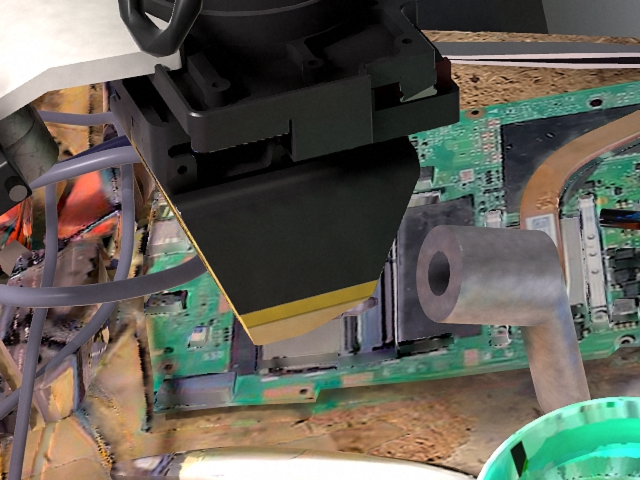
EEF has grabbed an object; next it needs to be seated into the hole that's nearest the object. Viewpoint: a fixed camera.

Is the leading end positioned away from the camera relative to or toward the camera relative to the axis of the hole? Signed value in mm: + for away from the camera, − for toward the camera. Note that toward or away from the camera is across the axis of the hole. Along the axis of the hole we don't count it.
+4.8
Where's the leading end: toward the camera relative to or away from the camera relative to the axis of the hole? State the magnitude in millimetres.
Away, 4.8 mm
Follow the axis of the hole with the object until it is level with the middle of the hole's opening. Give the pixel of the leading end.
(428, 303)
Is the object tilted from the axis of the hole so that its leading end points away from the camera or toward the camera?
Toward
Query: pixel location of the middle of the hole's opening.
(438, 273)
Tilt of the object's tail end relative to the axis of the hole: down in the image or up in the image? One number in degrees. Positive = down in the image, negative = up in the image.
+9
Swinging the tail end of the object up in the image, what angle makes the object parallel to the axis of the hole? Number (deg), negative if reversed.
+9
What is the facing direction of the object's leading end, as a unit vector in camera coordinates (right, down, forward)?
[0.93, -0.11, 0.36]
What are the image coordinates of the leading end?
(376, 301)
